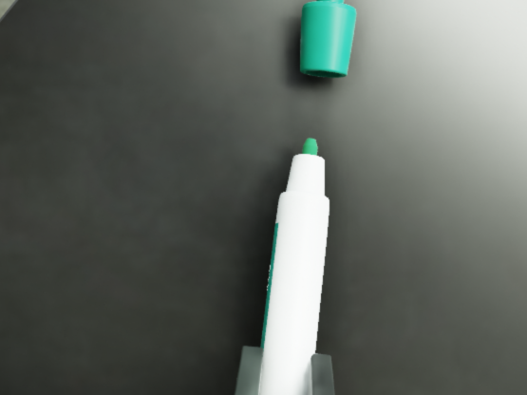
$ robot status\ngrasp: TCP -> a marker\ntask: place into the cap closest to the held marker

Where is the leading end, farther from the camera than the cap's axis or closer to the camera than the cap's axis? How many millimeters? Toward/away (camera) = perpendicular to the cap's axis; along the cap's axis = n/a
Hard to tell from this view: probably between 6.0 mm closer and 5.0 mm farther. A closer look or another angle would help.
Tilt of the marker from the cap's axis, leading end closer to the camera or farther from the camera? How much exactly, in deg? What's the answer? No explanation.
Farther, 15°
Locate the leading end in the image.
(311, 139)
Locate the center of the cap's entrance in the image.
(323, 73)
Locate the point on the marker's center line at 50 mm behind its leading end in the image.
(295, 281)
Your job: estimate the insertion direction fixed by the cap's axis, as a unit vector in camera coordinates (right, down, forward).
[0.11, -0.99, -0.06]
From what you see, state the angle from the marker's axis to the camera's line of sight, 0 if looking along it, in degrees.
72°
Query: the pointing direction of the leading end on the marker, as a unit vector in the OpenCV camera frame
[0.12, -0.97, 0.21]
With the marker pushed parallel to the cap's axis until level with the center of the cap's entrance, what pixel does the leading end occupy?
(318, 72)
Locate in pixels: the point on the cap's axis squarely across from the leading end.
(315, 140)
